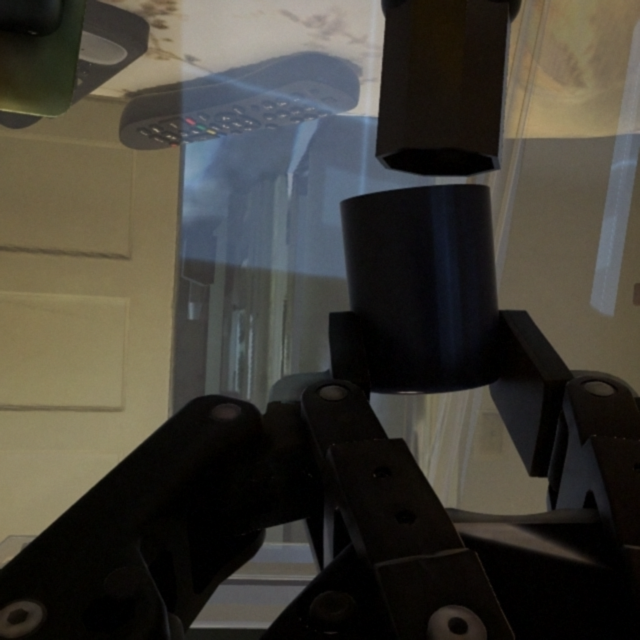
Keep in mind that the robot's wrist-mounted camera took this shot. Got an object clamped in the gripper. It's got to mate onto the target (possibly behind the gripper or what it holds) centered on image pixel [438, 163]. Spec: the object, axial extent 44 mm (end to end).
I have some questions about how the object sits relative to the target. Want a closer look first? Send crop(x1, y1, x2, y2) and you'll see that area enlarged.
crop(270, 110, 630, 470)
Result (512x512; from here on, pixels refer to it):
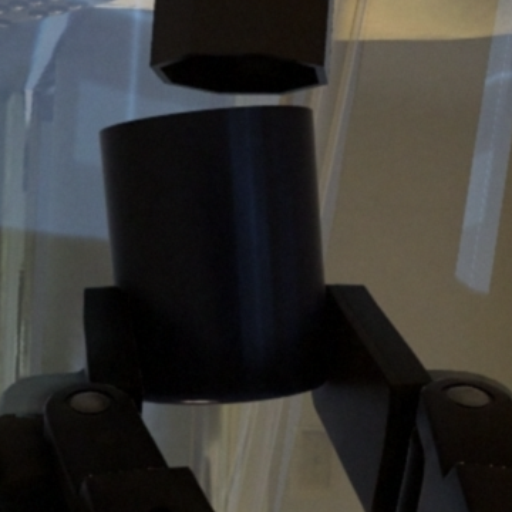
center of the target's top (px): (239, 75)
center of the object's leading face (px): (204, 121)
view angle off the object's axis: 84.0°
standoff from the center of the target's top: 7.0 mm
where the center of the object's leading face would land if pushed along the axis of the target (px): (207, 78)
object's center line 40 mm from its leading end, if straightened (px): (187, 367)
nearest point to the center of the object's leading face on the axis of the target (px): (236, 119)
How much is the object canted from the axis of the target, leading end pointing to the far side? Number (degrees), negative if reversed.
-5.1
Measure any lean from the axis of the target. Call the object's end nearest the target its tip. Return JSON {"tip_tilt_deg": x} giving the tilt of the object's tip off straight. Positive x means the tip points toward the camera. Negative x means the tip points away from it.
{"tip_tilt_deg": 5.1}
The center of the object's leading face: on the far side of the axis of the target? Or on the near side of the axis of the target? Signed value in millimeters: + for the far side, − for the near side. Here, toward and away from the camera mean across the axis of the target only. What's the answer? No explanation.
3.0
